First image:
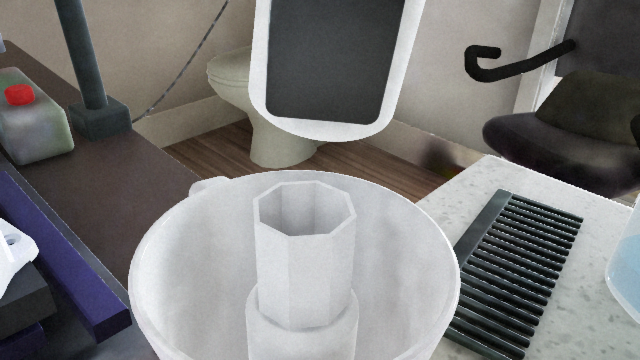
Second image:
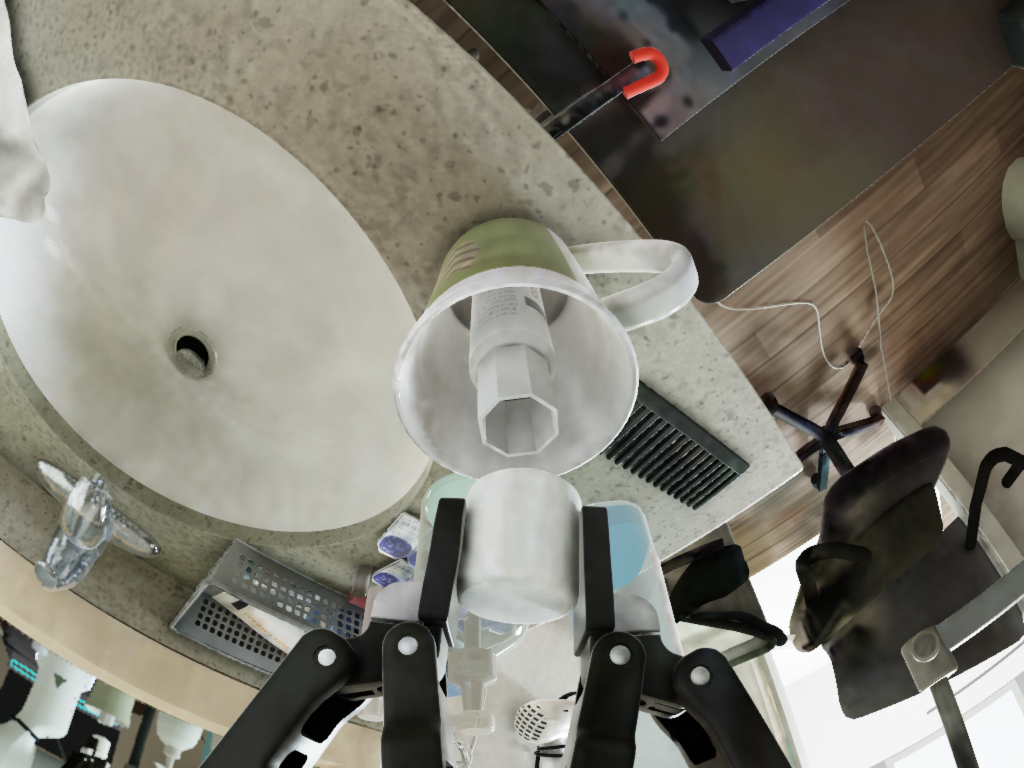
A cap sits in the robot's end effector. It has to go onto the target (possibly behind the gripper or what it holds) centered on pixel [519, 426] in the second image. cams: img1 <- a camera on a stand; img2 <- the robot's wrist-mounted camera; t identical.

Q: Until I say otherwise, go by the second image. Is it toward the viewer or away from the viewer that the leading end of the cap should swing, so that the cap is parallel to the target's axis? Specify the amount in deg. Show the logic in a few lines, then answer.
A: Leading end at [524, 500]
30 mm back along its center line: [517, 590]
If it were straight, that would be at [532, 583]
The difference has a component of 6.4 px away from the viewer
At about 1.97 px/mm, that's 6.4 / 1.97 = 3.2 mm
Its back end leans asin(3.2 / 30) = 6° that way, so its leading end points toward the viewer
So: 6° away
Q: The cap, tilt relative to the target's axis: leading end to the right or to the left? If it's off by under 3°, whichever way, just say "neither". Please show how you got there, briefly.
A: Leading end at [524, 500]
30 mm back along its center line: [517, 590]
If it were straight, that would be at [532, 583]
The difference has a component of 16.4 px to the left
At about 3.8 px/mm, that's 16.4 / 3.8 = 4.3 mm
Its back end leans asin(4.3 / 30) = 8° that way, so its leading end points to the right
So: Right
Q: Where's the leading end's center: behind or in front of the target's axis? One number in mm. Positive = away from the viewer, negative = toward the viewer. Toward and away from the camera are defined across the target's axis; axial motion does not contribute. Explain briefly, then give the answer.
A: The second image: leading end at [524, 500], target at [519, 426]
The first image: leading end at [320, 103], target at [303, 207]
Let g be the gap along the axis, d the offset away from the second image's camera, and s the offset to the right in the second image
s ≈ -0.8 mm
In the second image it looks 22.3 mm out along the axis: 0.64 g + 0.77 d = 22.3
In the first image it looks 3.9 mm across the axis (right is positive): 0.99 d - 0.11 s = 3.9
Solving: g = 30.2 mm, d = 3.9 mm
So: 3.9
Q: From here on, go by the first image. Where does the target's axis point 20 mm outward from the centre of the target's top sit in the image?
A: [304, 141]
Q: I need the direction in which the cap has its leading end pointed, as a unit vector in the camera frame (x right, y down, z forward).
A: [-0.15, 0.77, 0.62]
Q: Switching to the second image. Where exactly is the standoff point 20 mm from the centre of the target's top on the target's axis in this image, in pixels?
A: [523, 467]
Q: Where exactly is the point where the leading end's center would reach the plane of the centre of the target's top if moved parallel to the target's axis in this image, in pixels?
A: [517, 435]
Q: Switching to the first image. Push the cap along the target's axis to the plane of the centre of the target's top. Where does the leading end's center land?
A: [317, 208]
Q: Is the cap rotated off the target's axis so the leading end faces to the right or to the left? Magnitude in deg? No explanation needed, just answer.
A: 7° left
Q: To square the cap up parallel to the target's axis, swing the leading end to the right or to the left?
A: Right
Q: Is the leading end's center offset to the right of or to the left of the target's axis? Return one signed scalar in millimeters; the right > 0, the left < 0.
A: 3.9
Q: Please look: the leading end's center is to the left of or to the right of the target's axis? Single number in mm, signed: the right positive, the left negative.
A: 3.9
